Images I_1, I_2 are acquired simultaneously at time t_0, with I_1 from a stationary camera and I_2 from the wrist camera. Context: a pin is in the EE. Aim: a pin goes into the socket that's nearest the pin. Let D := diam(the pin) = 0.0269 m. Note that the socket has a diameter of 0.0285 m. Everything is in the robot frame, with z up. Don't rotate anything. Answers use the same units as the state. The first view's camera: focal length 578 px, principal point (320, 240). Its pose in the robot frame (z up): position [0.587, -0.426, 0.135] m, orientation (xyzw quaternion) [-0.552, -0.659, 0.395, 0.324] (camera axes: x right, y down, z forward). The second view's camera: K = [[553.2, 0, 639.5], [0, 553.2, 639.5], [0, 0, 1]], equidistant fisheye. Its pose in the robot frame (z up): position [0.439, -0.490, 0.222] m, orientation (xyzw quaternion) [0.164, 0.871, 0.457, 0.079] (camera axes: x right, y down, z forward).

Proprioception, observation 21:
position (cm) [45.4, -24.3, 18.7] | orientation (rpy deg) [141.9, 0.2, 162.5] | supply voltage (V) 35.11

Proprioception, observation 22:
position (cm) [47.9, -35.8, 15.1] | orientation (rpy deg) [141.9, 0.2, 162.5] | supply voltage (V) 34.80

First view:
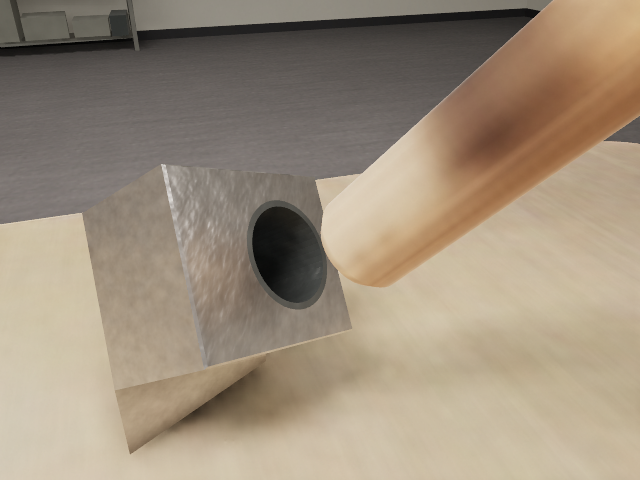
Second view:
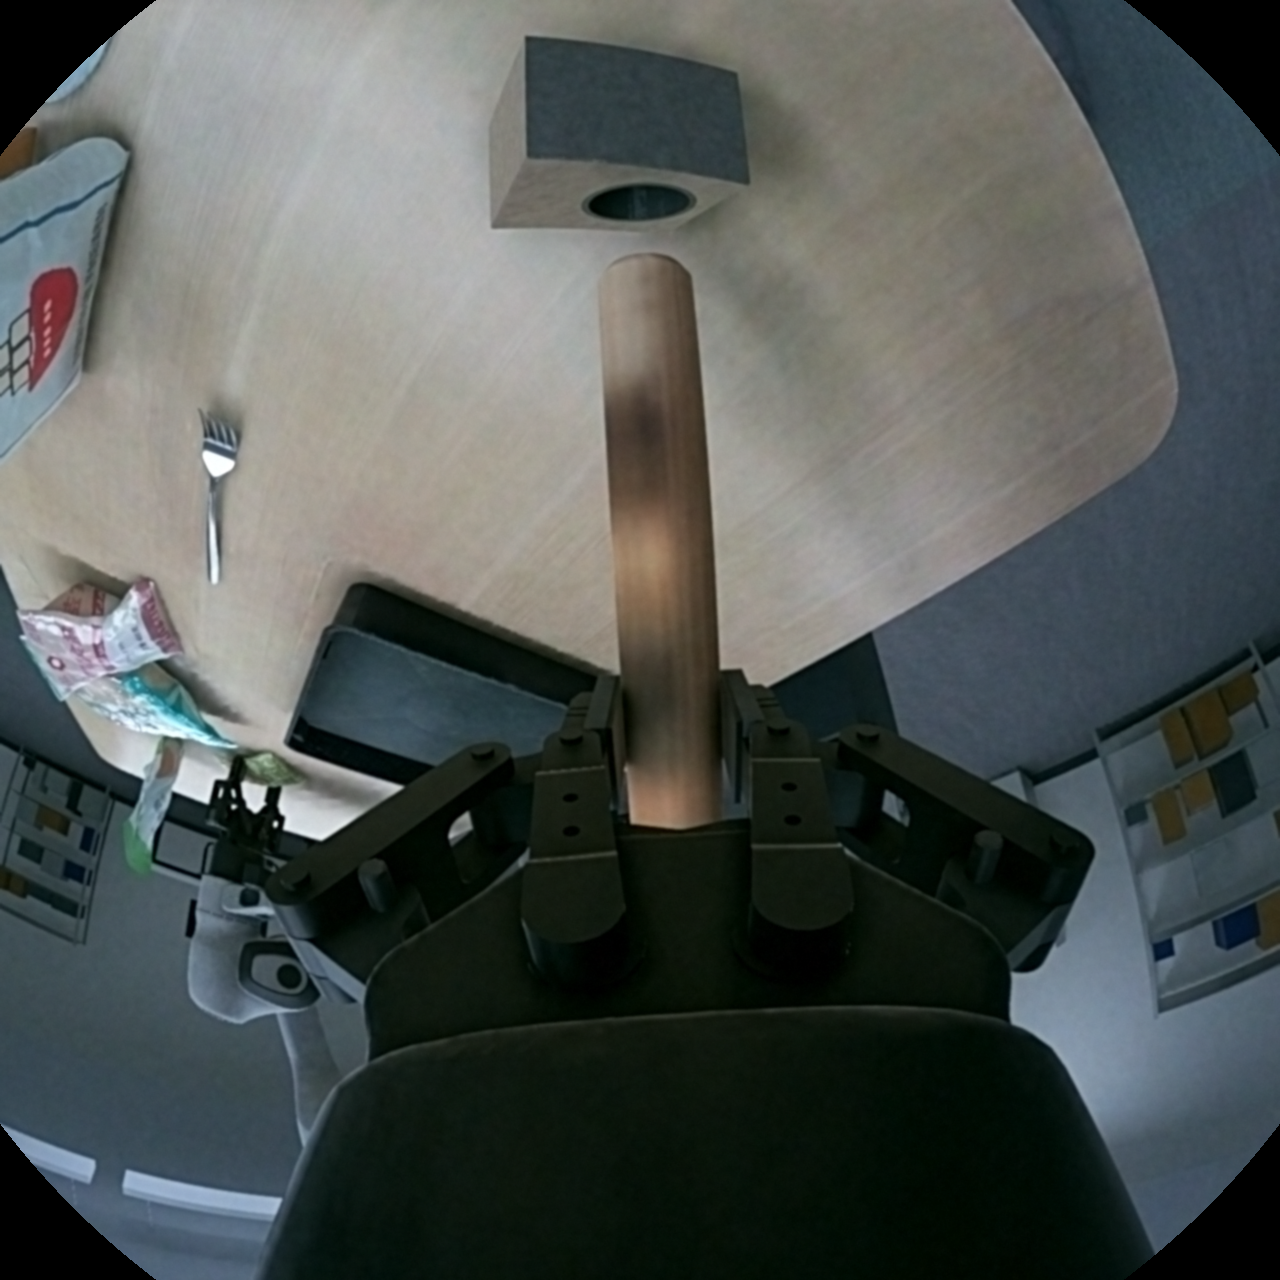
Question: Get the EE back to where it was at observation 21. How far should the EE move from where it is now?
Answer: [-2.5, 11.5, 3.6]

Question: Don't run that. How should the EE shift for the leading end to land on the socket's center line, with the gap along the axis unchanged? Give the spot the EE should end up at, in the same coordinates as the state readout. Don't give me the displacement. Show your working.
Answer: Now at [47.9, -35.8, 15.1]
Move by [-0.1, -0.3, 0.4]
x: 47.9 - 0.1 = 47.8
y: -35.8 - 0.3 = -36.1
z: 15.1 + 0.4 = 15.5
=> [47.8, -36.1, 15.5]

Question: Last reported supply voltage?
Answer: 34.80 V
